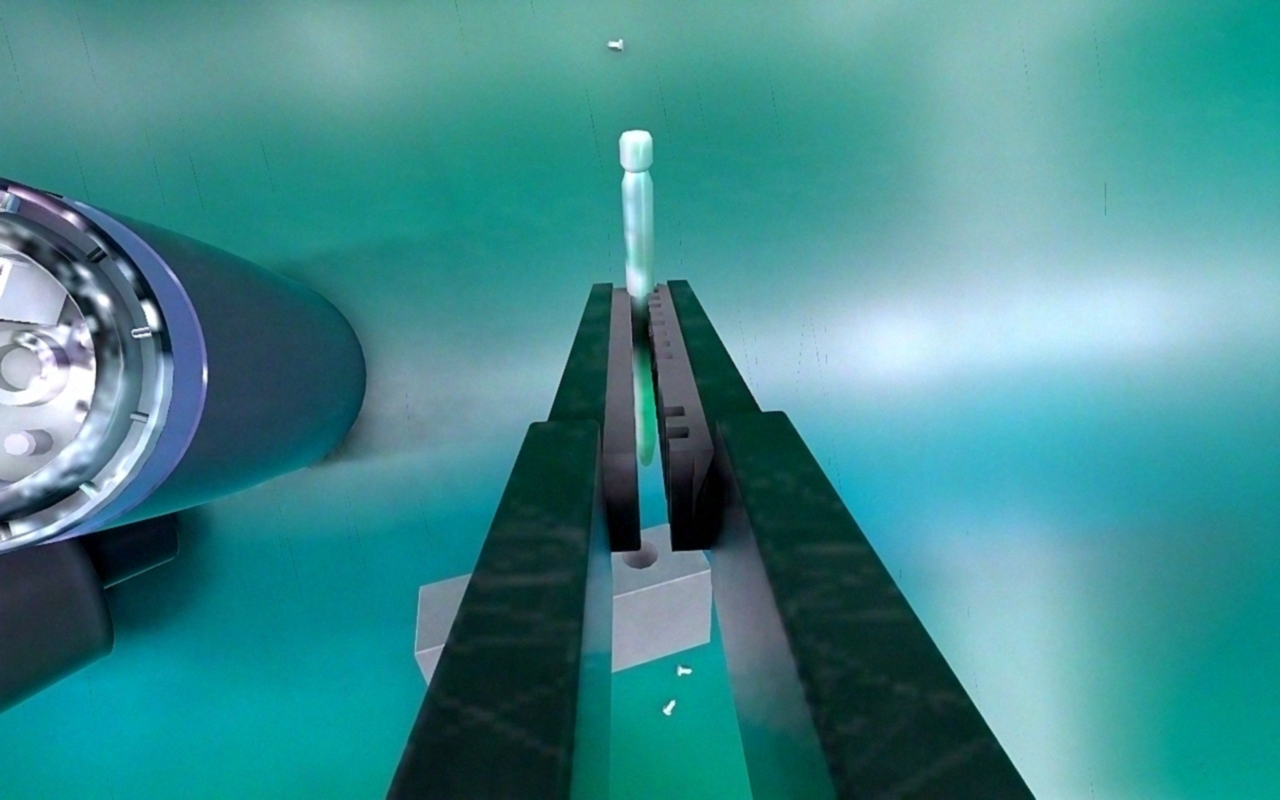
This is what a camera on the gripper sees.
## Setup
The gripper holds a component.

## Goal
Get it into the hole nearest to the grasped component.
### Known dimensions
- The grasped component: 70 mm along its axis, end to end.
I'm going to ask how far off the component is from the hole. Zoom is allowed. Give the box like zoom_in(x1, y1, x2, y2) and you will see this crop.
zoom_in(520, 320, 840, 640)
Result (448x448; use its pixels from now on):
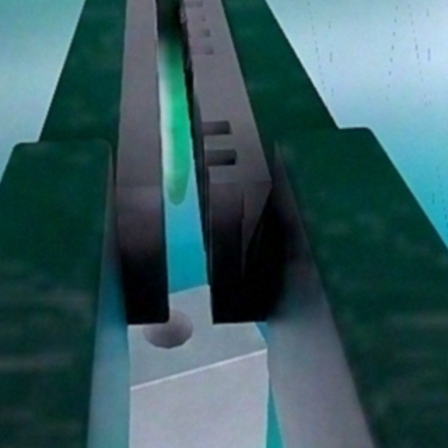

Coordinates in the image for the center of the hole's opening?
[167, 328]

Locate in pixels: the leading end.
[177, 209]

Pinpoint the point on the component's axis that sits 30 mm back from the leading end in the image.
[172, 58]

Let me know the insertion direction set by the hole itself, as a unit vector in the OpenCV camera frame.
[0.04, 0.86, 0.52]

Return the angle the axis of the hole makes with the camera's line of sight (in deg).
42°

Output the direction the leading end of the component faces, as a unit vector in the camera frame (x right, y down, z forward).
[0.03, 0.78, 0.62]

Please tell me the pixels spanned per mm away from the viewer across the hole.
4.2

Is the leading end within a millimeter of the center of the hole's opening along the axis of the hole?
no

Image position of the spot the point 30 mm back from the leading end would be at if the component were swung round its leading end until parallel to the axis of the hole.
[169, 43]

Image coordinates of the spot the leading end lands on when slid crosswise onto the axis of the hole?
[160, 207]

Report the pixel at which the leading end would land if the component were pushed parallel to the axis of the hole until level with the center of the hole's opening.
[182, 330]

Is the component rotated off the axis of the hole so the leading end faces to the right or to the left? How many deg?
0°

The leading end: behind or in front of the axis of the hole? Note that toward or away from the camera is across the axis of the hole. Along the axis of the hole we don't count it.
in front

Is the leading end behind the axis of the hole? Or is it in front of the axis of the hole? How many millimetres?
in front, 0.7 mm

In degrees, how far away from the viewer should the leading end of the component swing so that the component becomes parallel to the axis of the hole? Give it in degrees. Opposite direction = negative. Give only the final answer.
-8
